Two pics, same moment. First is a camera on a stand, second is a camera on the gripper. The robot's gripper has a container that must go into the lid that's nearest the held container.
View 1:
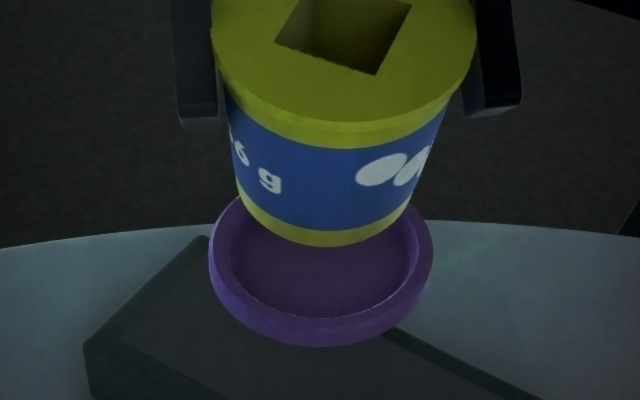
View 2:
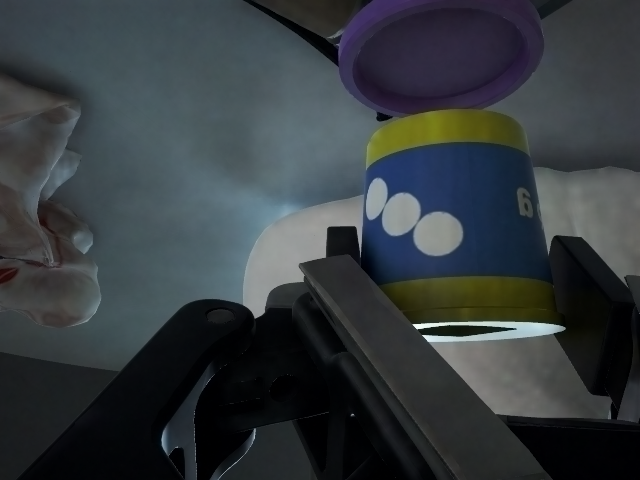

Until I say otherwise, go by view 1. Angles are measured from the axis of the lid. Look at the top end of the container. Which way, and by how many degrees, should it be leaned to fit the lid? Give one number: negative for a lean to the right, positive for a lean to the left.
+2°

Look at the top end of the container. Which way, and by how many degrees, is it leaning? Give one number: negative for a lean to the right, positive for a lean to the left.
-2°

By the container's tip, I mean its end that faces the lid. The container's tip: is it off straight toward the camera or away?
Away, by 9°.

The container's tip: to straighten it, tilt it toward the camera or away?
Toward, by 9°.

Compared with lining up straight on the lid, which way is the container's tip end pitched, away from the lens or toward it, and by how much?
Away from the lens, 9°
